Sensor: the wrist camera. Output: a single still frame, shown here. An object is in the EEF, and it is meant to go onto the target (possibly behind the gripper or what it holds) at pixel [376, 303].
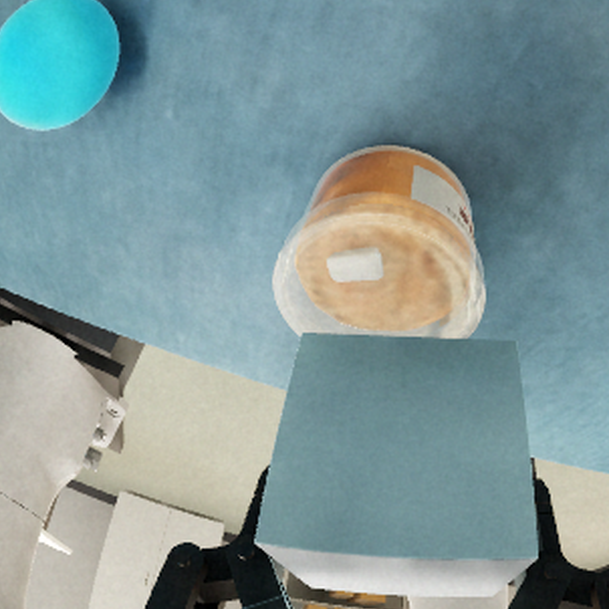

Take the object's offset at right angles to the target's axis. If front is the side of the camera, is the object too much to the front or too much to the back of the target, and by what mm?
Too much to the back, 16 mm.
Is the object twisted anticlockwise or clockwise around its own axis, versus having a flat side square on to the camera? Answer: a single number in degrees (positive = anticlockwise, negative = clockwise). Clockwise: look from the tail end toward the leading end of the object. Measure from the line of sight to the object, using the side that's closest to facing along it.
2
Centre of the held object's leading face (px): (408,395)
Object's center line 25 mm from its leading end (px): (405,455)
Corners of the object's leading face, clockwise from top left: (301,331), (517,339), (487,440), (331,434)
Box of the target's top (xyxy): [273, 212, 485, 368]
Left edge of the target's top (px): (272,293)
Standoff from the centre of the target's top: 0.031 m
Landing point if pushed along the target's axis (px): (412,334)
